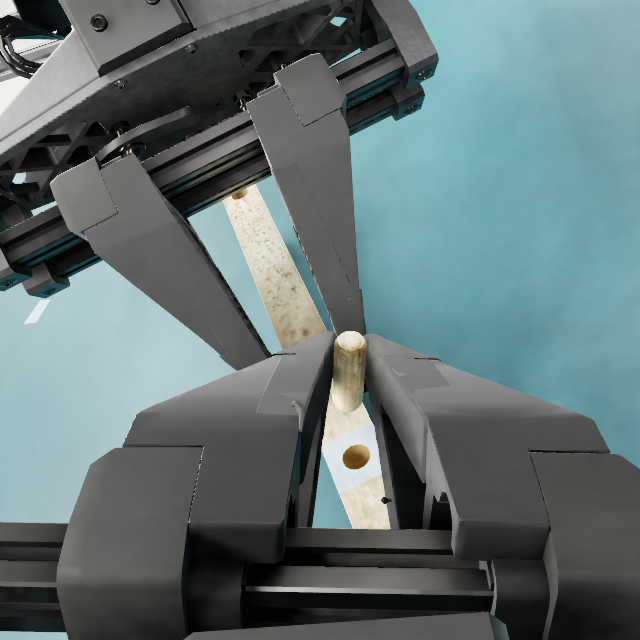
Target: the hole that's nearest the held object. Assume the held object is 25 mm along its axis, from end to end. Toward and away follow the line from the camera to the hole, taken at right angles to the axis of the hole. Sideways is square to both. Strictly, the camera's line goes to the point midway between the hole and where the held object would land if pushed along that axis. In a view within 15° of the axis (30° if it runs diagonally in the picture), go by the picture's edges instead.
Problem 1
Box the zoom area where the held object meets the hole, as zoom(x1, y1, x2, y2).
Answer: zoom(280, 320, 490, 530)
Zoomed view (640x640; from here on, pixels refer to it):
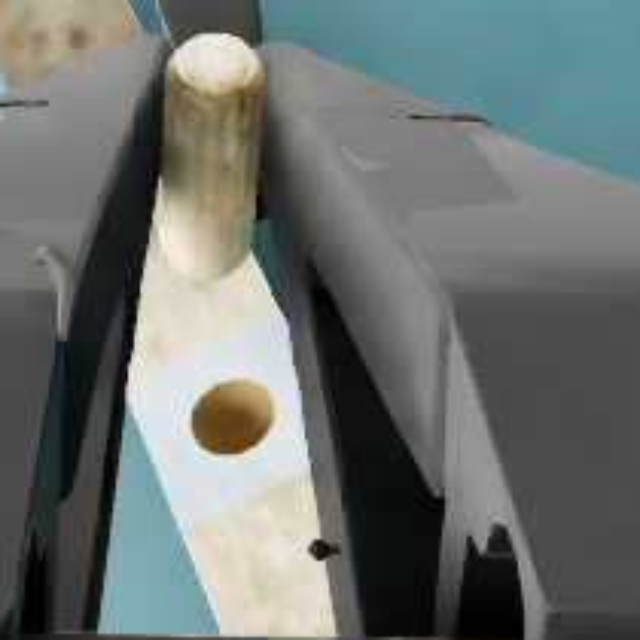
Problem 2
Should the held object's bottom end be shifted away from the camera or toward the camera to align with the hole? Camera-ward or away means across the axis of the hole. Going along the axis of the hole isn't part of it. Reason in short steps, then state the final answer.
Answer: Lower end at (205, 251), hole at (232, 416)
Gap along the axis ≈ 15.0 mm
Pushed straight in, it lands at (253, 347)
Its miss has a component of 51.5 px away from the camera
Scale that way ≈ 8.86 px/mm
Offset = 51.5 / 8.86 = 5.8 mm
Final answer: toward
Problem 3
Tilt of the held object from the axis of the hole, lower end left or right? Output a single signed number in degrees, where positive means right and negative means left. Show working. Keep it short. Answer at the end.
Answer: Lower end at (205, 251)
20 mm back along its center line: (214, 102)
If it were straight, that would be at (131, 105)
The difference has a component of 74.3 px right
At about 12.38 px/mm, that's 74.3 / 12.38 = 6.0 mm
Its upper end leans asin(6.0 / 20) = 17° that way, so its lower end points left
Final answer: -17
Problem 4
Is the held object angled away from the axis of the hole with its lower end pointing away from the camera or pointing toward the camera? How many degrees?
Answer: 9° away
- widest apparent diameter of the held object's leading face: 91 px
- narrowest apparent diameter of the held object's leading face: 72 px
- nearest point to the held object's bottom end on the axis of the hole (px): (181, 322)
